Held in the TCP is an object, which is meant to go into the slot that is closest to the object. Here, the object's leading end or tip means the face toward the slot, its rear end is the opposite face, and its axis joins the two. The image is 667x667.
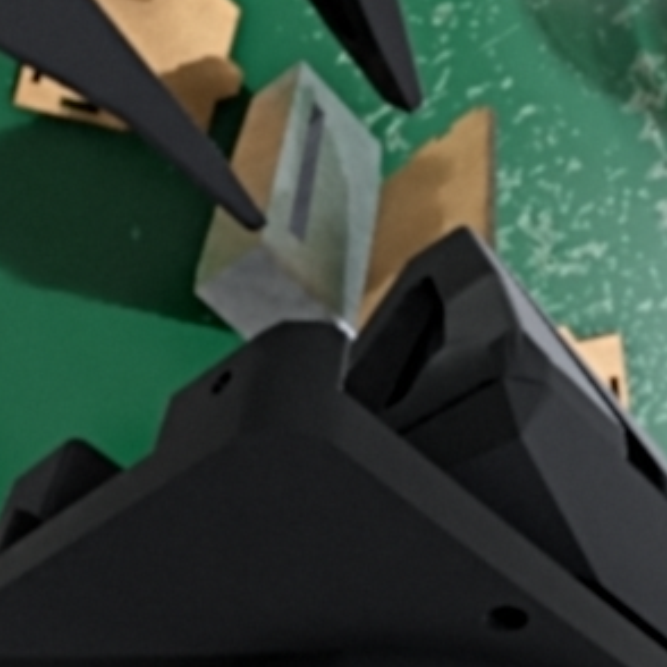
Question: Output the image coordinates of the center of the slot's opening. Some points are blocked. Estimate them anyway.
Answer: (309, 164)
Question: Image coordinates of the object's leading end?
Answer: (373, 258)
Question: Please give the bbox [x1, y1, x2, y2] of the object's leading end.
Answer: [354, 182, 390, 350]
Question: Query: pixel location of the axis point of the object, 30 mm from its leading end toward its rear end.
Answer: (487, 180)
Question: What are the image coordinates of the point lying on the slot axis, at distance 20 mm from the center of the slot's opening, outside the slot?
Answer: (379, 113)
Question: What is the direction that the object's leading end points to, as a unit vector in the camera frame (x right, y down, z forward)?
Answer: [-0.73, 0.48, 0.49]
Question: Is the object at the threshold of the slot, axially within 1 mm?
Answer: No
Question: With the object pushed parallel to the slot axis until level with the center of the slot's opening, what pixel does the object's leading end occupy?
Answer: (349, 275)
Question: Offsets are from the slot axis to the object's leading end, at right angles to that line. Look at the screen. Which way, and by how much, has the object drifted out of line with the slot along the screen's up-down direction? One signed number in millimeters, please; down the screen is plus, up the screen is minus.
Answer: +24 mm
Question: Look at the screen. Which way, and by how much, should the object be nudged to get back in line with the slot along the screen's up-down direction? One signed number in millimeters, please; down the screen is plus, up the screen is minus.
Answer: -24 mm
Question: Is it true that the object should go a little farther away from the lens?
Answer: Yes
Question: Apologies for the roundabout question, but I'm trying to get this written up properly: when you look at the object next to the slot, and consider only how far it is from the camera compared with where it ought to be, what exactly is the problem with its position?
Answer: It's too close to the camera
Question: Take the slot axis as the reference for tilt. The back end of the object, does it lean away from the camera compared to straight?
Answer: No
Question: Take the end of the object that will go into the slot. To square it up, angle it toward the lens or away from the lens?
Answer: Toward the lens
